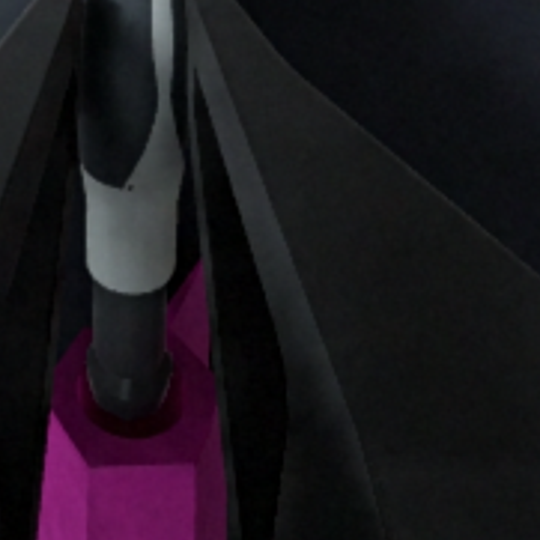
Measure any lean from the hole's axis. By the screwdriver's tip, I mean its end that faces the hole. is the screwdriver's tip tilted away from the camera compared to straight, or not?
yes
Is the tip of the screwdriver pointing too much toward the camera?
No
